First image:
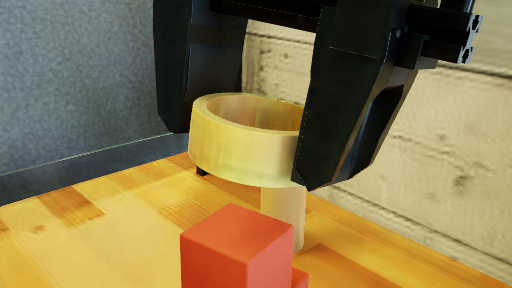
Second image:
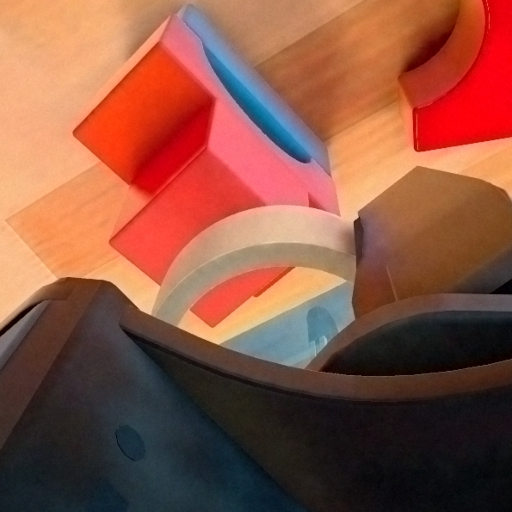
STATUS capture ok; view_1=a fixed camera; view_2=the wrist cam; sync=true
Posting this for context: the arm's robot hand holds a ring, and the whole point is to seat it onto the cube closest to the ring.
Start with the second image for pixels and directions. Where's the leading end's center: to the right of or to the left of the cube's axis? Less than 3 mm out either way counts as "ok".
Right
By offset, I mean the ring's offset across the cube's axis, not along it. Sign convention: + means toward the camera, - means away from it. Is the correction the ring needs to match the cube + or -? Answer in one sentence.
The correction is -.
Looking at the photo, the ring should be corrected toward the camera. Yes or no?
No
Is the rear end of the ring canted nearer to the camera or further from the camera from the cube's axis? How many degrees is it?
Nearer, 8 degrees
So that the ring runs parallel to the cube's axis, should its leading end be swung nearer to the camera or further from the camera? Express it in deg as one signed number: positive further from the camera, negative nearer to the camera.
-8
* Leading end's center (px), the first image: (256,158)
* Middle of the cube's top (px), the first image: (237,228)
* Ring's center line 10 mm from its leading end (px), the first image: (261,127)
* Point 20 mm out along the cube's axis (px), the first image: (237,176)
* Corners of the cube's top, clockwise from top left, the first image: (177,233), (230,200), (295,223), (247,263)
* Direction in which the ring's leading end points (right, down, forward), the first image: [-0.14, 0.93, 0.33]
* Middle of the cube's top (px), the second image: (209,246)
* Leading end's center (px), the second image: (283,326)
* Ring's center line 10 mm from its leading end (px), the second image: (284,357)
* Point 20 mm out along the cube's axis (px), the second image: (202,301)
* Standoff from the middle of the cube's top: 32.3 mm
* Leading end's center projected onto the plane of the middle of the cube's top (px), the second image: (280,231)
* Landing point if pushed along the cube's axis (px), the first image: (255,249)
